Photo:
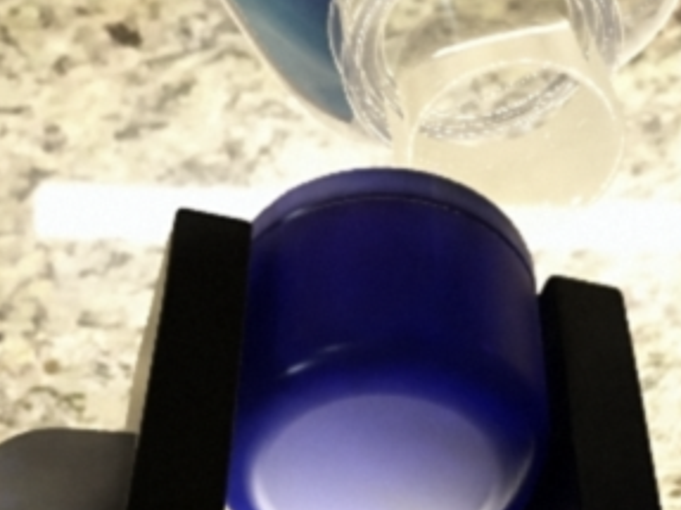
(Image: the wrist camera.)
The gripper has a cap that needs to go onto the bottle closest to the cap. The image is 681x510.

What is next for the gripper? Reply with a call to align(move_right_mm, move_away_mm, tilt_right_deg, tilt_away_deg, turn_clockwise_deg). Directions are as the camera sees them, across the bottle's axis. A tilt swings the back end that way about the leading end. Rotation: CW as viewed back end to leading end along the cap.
align(16.4, -1.5, 6, 0, 0)
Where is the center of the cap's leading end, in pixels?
(380, 287)
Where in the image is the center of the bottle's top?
(513, 151)
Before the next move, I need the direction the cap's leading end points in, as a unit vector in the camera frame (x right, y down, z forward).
[-0.05, -0.51, 0.86]
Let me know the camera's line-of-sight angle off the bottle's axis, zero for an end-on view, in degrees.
37.8°
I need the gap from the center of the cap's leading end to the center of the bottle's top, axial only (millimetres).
14.5 mm
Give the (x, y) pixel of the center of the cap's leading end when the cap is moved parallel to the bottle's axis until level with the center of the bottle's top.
(366, 197)
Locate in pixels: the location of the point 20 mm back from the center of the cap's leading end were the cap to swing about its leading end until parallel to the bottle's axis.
(404, 440)
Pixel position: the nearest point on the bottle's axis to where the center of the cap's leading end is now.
(539, 237)
